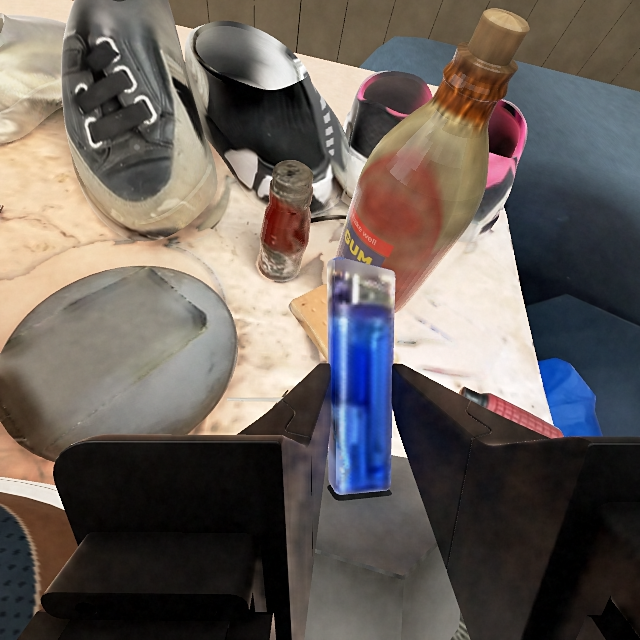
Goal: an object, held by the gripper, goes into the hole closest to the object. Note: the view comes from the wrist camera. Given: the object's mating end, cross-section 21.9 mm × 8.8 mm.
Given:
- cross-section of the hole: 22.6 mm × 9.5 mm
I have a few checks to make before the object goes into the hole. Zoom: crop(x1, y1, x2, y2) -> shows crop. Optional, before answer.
crop(200, 230, 490, 520)
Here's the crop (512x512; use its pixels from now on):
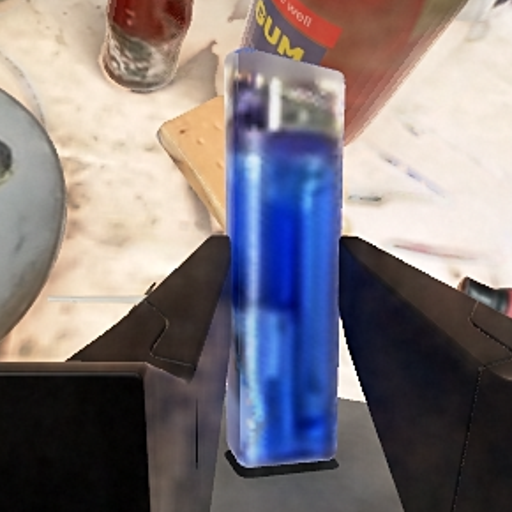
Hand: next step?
Twist the object 2.5° counterclockwise, as seen from its rear end. Then push it straight in.
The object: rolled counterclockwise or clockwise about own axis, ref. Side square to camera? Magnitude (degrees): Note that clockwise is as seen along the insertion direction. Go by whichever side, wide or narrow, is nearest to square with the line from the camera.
16.1° counterclockwise
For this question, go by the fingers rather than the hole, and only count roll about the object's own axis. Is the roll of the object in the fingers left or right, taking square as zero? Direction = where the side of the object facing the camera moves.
right
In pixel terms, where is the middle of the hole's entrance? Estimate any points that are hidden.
(281, 459)
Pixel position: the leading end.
(281, 454)
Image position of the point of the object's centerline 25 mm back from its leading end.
(281, 336)
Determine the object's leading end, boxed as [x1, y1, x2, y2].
[228, 439, 335, 471]
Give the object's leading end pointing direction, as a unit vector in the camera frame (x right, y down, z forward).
[0.00, 1.00, 0.07]
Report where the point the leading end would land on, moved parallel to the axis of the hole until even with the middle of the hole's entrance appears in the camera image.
(280, 460)
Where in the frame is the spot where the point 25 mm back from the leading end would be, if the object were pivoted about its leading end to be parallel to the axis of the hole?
(285, 337)
